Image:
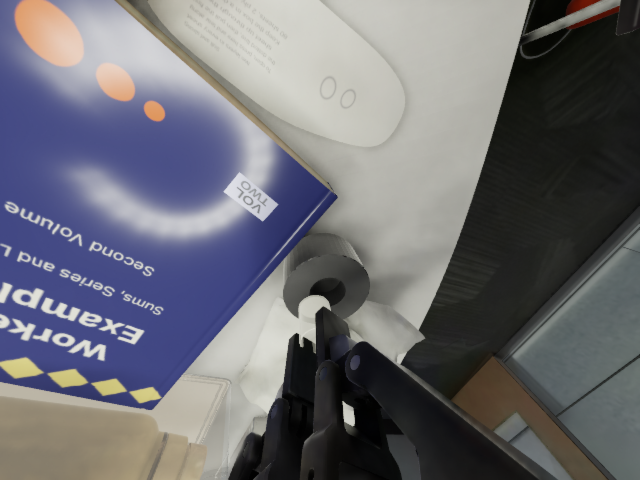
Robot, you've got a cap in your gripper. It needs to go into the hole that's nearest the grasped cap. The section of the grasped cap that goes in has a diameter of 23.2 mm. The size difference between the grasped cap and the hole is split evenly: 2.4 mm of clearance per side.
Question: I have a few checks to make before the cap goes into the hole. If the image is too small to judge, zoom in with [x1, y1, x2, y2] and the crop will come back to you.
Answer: [250, 240, 370, 360]
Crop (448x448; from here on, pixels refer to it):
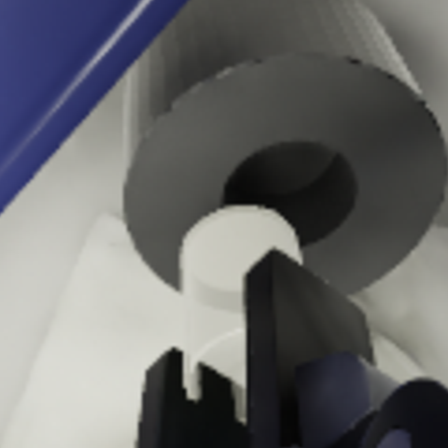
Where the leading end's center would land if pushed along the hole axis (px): (234, 222)
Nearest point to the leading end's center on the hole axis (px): (296, 222)
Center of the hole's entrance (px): (290, 197)
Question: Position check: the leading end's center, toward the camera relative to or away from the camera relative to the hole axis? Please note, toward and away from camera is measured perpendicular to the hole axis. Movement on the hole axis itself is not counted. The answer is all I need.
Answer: Away
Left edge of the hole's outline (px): (222, 212)
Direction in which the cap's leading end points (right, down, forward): [-0.12, -0.45, 0.89]
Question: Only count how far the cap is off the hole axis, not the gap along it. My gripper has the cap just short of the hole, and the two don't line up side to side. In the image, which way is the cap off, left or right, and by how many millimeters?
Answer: Left, 12 mm
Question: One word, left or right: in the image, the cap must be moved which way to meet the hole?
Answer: right
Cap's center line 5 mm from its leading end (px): (241, 267)
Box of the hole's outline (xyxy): [222, 140, 357, 249]
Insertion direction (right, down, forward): [-0.14, -0.44, 0.89]
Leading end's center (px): (239, 248)
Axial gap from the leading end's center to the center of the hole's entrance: 7 mm
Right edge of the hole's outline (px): (357, 182)
